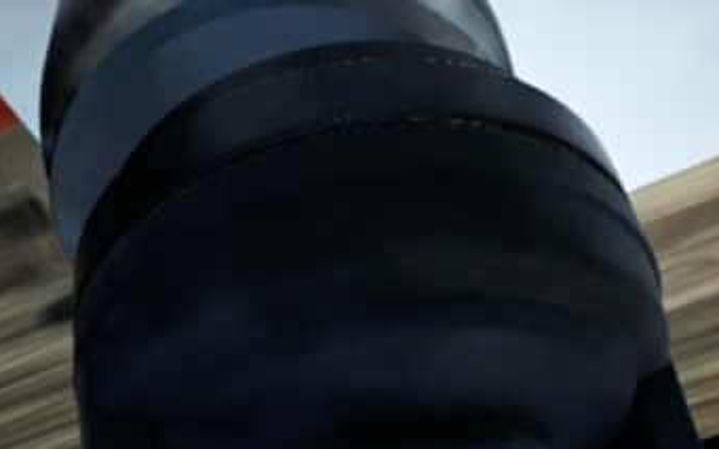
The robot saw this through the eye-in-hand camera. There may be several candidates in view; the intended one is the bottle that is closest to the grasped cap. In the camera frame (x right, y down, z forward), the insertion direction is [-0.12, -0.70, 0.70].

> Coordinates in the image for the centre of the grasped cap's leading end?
(343, 239)

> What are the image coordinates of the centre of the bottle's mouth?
(293, 210)

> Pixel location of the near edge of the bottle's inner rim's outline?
(254, 7)

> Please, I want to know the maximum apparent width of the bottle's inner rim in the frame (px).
427

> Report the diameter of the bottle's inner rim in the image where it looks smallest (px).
348

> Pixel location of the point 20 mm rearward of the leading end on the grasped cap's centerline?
(366, 348)

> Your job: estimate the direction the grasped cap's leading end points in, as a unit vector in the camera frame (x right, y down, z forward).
[-0.15, -0.81, 0.57]

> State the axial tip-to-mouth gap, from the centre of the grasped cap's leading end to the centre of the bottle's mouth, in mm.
16.3

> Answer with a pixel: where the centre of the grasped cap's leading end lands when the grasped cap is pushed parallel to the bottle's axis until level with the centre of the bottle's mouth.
(330, 176)

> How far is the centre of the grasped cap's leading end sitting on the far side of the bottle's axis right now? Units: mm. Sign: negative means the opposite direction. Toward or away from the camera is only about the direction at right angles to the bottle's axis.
-5.4

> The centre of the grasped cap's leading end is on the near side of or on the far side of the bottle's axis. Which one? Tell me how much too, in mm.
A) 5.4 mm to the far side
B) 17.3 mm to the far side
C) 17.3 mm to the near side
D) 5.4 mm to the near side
D

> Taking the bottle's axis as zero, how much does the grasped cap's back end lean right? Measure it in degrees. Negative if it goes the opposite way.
1

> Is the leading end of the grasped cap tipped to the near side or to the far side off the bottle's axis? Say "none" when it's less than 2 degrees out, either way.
Near side
